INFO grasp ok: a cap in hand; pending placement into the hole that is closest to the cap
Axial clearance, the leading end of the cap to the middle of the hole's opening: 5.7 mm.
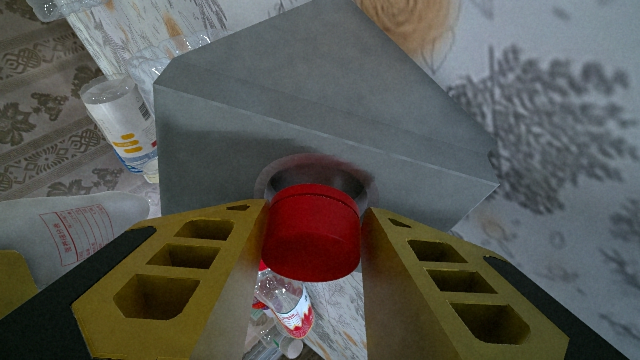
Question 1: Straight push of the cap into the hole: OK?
Yes. It's lined up and straight, so guide it straight in.
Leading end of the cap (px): (313, 214)
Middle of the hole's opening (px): (315, 200)
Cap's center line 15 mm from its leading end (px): (309, 255)
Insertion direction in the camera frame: [0.05, -0.72, 0.69]
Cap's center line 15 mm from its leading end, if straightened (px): (309, 255)
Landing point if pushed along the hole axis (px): (314, 200)
